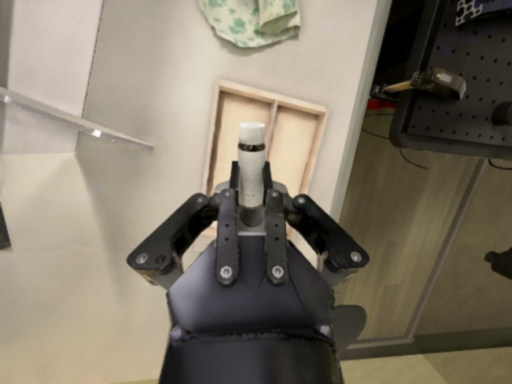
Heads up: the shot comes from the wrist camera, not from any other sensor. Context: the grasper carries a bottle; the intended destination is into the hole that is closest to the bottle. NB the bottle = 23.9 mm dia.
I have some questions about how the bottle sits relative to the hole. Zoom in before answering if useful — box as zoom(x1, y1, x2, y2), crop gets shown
zoom(180, 110, 340, 270)
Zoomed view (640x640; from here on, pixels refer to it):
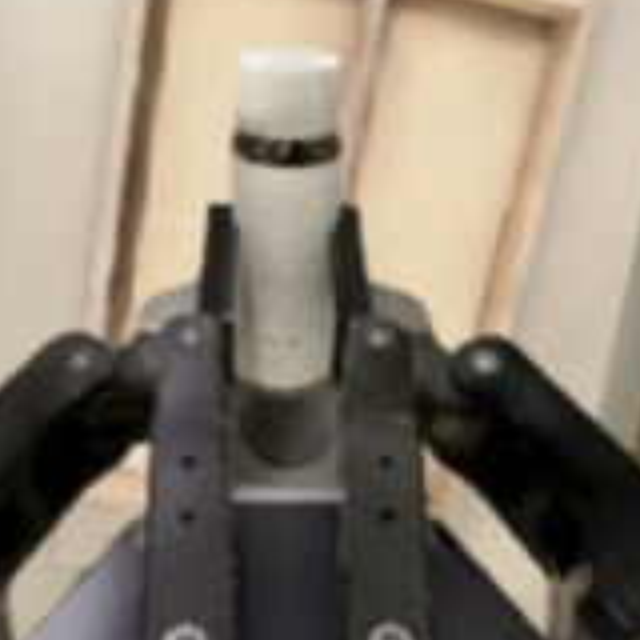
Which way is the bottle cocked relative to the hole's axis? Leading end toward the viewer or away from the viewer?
Toward
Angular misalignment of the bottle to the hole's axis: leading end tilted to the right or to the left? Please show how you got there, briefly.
Leading end at (282, 371)
50 mm back along its center line: (285, 188)
If it were straight, that would be at (335, 222)
The difference has a component of 60.7 px to the left
At about 4.66 px/mm, that's 60.7 / 4.66 = 13.0 mm
Its back end leans asin(13.0 / 50) = 15° that way, so its leading end points to the right
=> Right
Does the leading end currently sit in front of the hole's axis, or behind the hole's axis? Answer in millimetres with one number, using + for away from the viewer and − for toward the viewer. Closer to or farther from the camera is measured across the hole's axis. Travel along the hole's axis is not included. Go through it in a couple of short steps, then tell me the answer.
Leading end at (282, 371), hole at (286, 427)
Gap along the axis ≈ 21.0 mm
Pushed straight in, it lands at (265, 419)
Its miss has a component of 0.9 px away from the viewer
Scale that way ≈ 2.88 px/mm
Offset = 0.9 / 2.88 = 0.3 mm
=> 0.3
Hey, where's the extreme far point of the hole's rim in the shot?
(298, 393)
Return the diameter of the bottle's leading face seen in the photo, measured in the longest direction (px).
90 px
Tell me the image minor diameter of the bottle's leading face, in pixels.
53 px
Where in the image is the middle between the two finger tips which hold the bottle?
(284, 237)
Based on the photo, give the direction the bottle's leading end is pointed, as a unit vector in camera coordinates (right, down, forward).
[-0.03, 0.84, 0.54]
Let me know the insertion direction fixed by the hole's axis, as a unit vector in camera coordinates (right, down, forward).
[-0.24, 0.67, 0.70]
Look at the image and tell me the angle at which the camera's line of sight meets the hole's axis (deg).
37°
